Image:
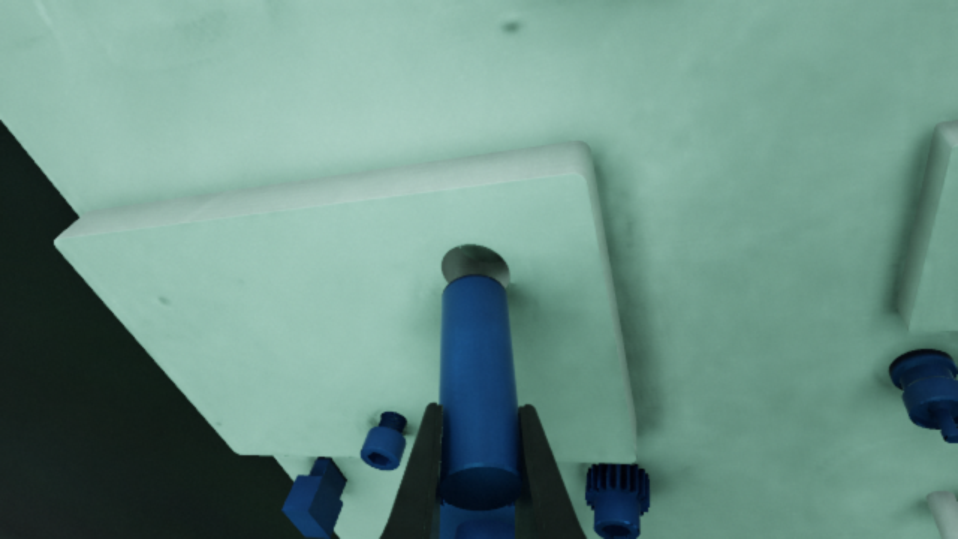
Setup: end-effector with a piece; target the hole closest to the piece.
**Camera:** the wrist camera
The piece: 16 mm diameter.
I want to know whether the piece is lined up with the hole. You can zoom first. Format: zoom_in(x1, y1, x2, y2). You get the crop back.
zoom_in(230, 139, 630, 539)
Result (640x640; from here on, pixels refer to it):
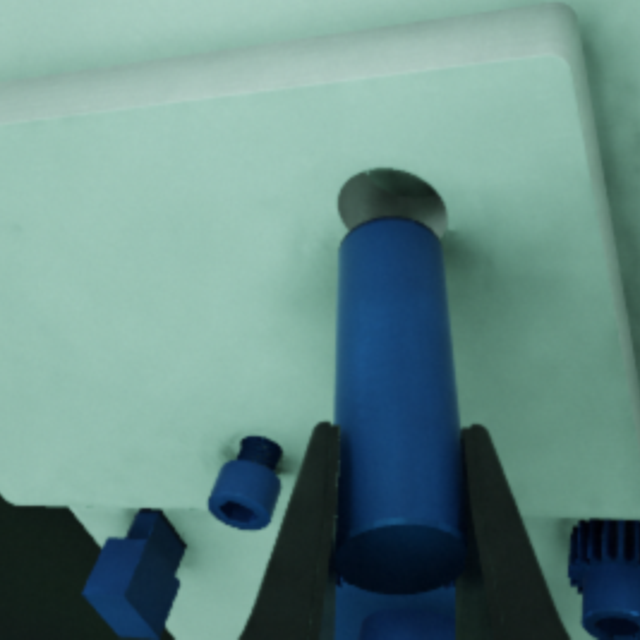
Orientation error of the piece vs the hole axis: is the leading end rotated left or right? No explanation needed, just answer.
left
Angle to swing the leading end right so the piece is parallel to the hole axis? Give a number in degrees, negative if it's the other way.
12
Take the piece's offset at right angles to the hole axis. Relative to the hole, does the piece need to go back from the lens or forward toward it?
Forward toward the lens, 4.1 mm.
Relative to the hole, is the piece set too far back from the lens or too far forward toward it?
Too far back from the lens, 4.1 mm.
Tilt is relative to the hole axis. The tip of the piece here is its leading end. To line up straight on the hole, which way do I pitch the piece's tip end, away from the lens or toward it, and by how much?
Toward the lens, 4°
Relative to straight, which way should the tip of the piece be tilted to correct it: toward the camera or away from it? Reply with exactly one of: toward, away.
toward
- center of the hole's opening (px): (391, 212)
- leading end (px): (390, 253)
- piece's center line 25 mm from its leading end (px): (395, 384)
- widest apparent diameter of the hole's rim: 111 px
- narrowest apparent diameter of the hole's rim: 81 px
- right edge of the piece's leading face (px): (441, 261)
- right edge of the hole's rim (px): (445, 228)
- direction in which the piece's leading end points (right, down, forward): [-0.03, -0.65, 0.76]
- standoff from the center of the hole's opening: 4.4 mm
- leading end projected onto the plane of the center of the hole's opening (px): (396, 234)
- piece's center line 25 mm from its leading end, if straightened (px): (353, 383)
